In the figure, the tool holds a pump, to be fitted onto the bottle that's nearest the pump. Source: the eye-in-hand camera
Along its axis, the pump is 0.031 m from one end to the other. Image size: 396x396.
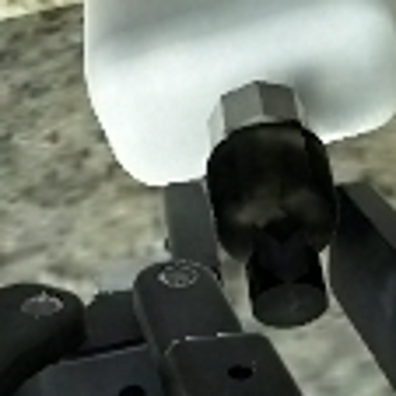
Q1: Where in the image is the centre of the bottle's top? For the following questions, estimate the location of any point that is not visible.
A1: [262, 148]
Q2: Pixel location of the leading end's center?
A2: [266, 166]
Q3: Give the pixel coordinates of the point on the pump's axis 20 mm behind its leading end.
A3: [281, 255]
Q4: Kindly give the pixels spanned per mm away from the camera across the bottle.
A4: 3.3
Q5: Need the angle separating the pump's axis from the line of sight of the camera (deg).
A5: 52
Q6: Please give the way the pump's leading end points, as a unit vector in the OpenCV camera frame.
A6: [-0.02, -0.76, 0.65]
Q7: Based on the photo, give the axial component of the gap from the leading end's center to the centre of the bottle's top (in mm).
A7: 7
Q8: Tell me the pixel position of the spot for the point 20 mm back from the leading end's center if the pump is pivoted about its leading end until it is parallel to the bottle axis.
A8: [282, 253]
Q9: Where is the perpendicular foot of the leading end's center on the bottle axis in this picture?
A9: [267, 175]
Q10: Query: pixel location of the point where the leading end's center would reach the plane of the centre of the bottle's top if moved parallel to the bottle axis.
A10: [261, 138]
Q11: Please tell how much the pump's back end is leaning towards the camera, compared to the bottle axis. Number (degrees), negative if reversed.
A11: -1
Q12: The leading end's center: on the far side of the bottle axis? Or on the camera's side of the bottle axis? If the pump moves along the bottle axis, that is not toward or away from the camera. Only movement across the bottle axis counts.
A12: Camera's side
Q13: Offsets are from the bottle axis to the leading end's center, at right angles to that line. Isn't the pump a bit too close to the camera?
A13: Yes
